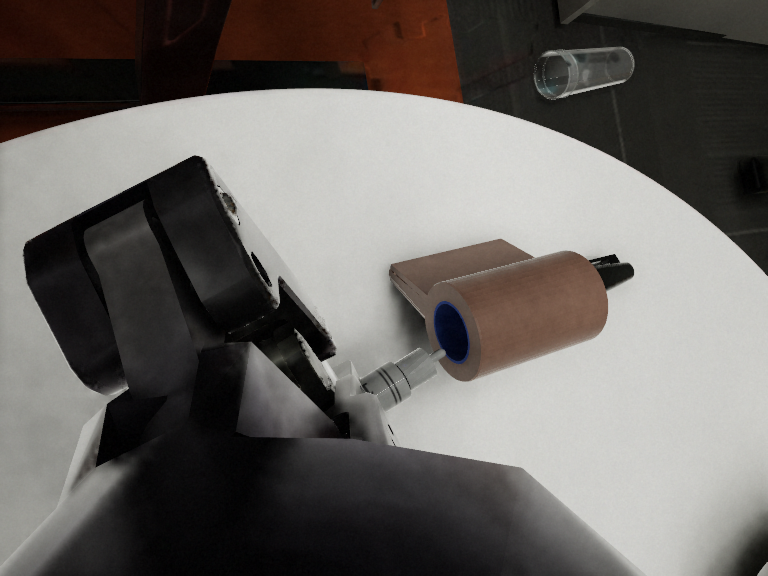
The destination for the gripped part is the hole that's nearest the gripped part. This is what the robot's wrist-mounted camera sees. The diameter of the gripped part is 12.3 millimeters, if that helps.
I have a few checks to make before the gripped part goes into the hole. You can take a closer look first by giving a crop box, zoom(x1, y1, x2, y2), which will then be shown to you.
zoom(360, 280, 490, 410)
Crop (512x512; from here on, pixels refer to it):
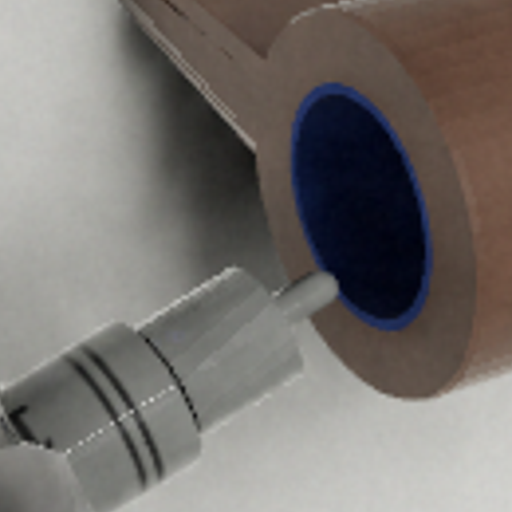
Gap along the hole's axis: 4 mm
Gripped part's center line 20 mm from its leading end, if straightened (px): (104, 351)
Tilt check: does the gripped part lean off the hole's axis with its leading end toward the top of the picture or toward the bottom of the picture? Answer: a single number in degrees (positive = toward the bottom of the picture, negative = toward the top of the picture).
-14
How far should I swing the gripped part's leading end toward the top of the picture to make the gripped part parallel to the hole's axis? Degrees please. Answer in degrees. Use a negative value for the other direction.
-14
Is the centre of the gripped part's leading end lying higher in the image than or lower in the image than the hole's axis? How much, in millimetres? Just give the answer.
Lower, 5 mm
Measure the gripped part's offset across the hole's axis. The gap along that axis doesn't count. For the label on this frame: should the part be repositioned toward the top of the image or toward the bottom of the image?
Top
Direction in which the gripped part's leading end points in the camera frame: [0.83, -0.47, 0.30]
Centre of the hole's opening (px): (357, 207)
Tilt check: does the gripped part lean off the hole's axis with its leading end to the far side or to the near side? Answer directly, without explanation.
Near side
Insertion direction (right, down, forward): [0.88, -0.22, 0.41]
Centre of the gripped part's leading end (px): (335, 278)
